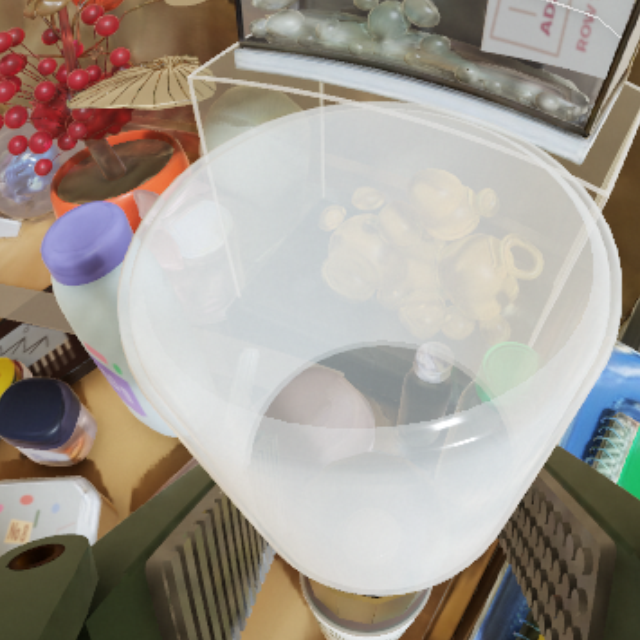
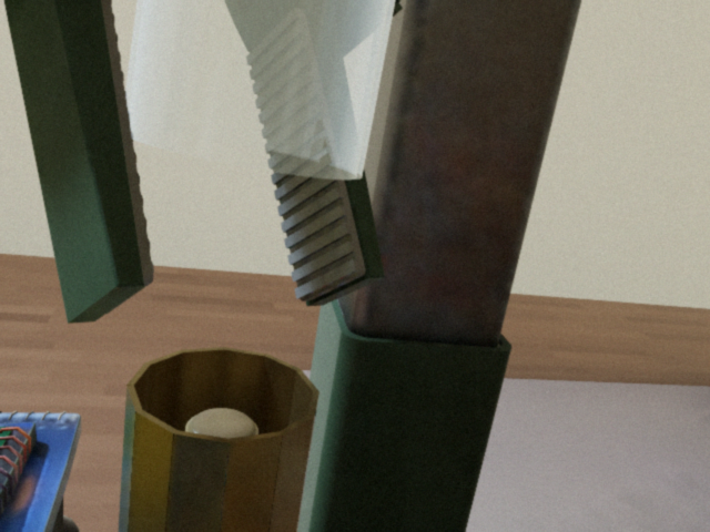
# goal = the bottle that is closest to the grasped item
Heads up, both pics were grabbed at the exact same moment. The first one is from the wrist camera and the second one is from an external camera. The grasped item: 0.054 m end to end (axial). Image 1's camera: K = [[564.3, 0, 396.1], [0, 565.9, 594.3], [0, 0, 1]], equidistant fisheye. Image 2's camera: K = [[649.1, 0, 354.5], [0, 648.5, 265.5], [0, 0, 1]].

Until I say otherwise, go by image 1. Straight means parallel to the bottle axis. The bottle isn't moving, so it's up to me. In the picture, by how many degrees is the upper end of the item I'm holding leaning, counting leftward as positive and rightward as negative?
4°
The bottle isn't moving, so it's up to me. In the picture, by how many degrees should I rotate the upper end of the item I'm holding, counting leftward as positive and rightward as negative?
-4°
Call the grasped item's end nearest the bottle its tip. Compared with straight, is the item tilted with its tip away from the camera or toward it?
It's tilted with its tip away from the camera.
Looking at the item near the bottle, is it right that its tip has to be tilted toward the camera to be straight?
Yes
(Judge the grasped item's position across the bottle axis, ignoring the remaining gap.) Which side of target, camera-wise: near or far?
Near.
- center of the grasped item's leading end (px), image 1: [380, 457]
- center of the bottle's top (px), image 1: [372, 524]
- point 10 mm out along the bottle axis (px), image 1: [374, 512]
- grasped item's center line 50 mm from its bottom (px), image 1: [366, 254]
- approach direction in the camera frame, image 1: [-0.08, 0.17, 0.98]
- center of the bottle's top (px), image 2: [226, 388]
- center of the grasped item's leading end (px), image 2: [245, 155]
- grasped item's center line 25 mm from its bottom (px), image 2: [266, 24]
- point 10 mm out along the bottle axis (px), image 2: [231, 346]
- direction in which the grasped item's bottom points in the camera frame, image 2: [-0.20, 0.95, 0.22]
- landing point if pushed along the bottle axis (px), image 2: [221, 380]
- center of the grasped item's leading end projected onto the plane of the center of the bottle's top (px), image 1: [370, 537]
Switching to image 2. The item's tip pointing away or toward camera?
toward
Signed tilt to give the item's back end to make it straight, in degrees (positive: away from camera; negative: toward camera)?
-4°
